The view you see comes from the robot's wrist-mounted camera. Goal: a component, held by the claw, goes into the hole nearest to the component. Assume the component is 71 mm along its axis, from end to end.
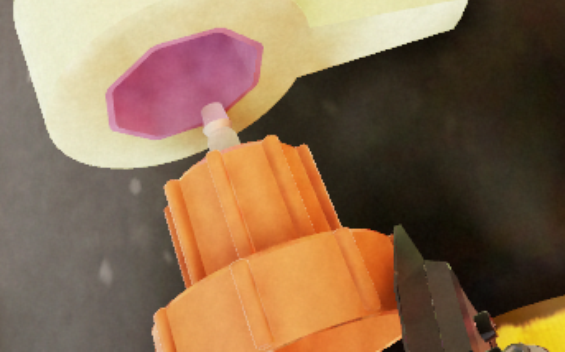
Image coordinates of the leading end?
[211, 108]

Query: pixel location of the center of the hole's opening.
[187, 87]

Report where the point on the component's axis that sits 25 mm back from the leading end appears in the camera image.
[239, 188]

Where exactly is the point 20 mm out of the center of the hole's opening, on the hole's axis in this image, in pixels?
[214, 146]

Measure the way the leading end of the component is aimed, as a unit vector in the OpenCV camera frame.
[-0.34, -0.77, 0.54]

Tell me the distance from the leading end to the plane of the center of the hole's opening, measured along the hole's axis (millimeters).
4.8

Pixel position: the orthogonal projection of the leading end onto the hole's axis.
[193, 100]

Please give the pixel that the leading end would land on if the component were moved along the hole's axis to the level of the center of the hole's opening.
[205, 95]

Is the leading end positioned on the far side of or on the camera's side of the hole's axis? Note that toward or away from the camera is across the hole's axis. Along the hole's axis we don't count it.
Far side

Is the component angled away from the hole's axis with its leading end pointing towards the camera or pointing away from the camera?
Towards

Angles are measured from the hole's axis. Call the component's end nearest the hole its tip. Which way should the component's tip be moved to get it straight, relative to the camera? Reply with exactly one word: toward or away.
away

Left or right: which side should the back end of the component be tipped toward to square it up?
Right

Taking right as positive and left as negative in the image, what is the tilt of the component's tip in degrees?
5°
